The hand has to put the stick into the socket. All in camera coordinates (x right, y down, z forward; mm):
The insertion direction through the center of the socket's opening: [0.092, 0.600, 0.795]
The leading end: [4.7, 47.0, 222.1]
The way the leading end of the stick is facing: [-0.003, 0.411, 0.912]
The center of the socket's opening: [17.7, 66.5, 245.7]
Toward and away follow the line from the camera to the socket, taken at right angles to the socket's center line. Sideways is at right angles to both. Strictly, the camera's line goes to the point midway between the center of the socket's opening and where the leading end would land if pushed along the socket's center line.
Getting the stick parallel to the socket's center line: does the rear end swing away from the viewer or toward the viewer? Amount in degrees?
Away, 13°

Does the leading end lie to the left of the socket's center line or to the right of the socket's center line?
Left

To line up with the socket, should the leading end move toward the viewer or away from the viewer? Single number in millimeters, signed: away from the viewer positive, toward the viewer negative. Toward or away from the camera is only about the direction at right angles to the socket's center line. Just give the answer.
-2.4
